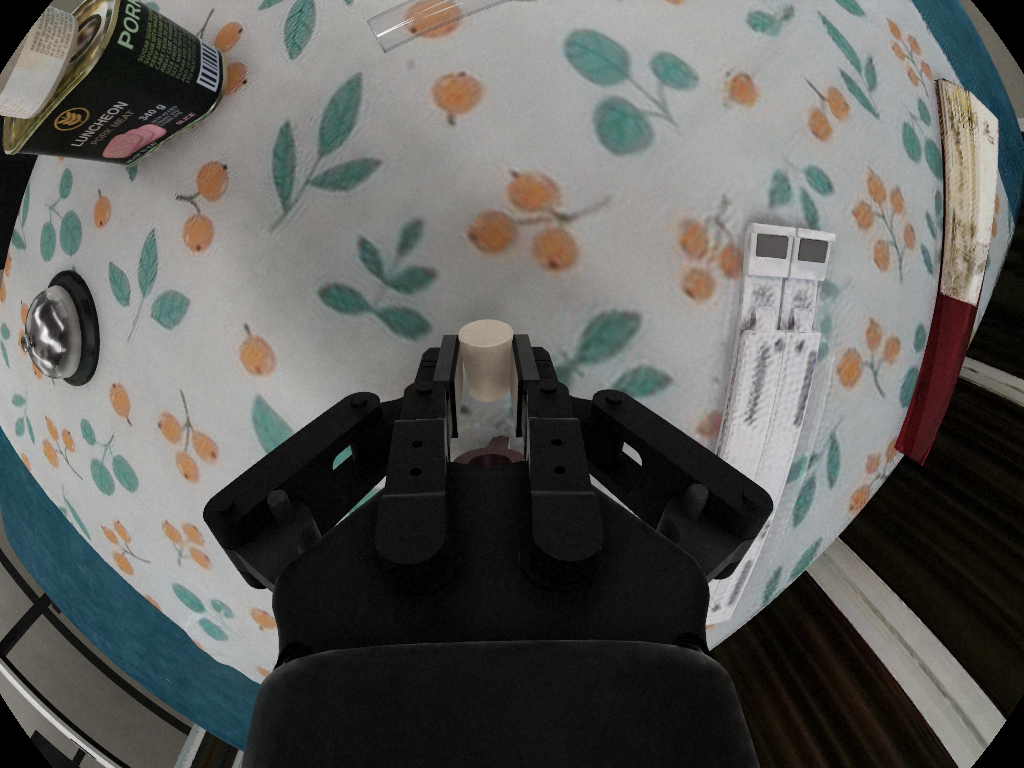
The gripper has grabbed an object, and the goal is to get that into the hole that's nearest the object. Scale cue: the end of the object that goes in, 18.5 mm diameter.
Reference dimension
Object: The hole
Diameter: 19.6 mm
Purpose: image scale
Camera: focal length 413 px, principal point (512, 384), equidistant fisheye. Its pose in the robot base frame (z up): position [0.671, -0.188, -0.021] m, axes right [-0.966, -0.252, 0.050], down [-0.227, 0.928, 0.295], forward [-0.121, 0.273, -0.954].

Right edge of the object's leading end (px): (509, 388)
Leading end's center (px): (489, 389)
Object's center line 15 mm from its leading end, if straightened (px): (487, 353)
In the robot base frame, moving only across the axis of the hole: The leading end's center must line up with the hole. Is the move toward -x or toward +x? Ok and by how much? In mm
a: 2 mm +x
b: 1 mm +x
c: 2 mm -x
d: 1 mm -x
a
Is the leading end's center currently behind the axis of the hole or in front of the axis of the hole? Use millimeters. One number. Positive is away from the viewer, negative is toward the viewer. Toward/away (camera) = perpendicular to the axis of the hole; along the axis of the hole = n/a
-5
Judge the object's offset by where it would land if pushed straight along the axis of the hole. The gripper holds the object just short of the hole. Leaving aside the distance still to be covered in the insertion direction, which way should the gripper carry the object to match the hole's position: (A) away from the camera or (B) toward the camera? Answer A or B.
A
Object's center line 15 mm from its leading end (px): (487, 358)
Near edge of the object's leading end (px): (490, 402)
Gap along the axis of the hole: 36 mm
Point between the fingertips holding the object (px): (485, 365)
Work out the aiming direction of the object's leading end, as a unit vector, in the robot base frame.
[-0.27, 0.90, -0.34]
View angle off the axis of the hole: 62 deg
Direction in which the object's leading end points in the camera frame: [0.02, 0.79, 0.61]
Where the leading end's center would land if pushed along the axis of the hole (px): (494, 468)
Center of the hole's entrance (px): (489, 464)
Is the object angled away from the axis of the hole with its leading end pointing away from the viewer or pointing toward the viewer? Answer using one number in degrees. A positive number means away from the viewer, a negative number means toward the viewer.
20
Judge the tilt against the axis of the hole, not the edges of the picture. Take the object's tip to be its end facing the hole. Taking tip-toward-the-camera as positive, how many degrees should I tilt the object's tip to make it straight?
20 degrees
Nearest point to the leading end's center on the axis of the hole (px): (484, 386)
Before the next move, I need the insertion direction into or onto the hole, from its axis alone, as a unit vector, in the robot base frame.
[-0.29, 0.96, 0.00]
